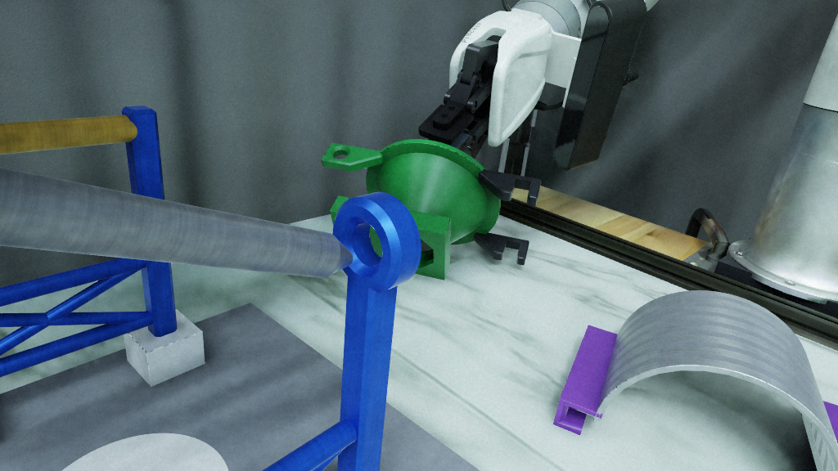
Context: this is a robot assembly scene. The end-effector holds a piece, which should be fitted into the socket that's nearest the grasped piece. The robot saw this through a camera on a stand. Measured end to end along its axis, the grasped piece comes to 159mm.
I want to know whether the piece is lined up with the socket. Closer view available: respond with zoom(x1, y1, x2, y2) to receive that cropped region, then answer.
zoom(210, 170, 410, 370)
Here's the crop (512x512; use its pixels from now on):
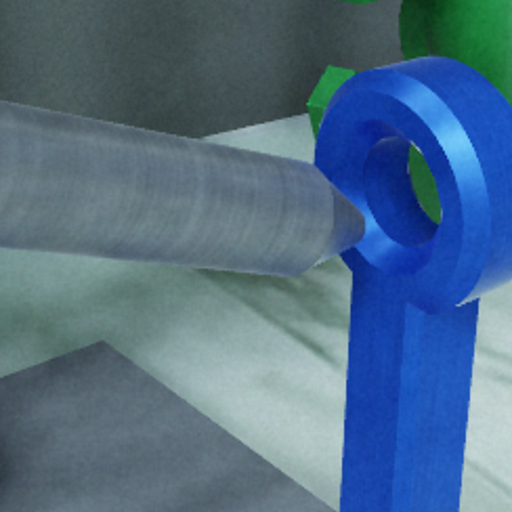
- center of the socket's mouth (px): [384, 198]
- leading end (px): [353, 227]
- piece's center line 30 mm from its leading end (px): [125, 193]
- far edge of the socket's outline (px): [340, 213]
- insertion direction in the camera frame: [0.66, -0.23, 0.71]
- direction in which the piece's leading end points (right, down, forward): [0.57, 0.14, 0.81]
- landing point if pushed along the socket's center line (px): [380, 217]

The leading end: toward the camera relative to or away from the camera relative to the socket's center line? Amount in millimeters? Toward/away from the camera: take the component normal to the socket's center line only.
away, 1.7 mm

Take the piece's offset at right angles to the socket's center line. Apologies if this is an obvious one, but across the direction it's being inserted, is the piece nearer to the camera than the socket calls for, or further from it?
further

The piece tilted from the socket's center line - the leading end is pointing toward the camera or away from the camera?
away

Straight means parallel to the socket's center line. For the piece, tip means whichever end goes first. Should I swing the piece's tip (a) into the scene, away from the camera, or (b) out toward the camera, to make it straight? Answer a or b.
b

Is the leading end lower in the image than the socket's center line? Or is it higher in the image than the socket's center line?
lower

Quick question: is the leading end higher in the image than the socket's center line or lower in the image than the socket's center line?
lower
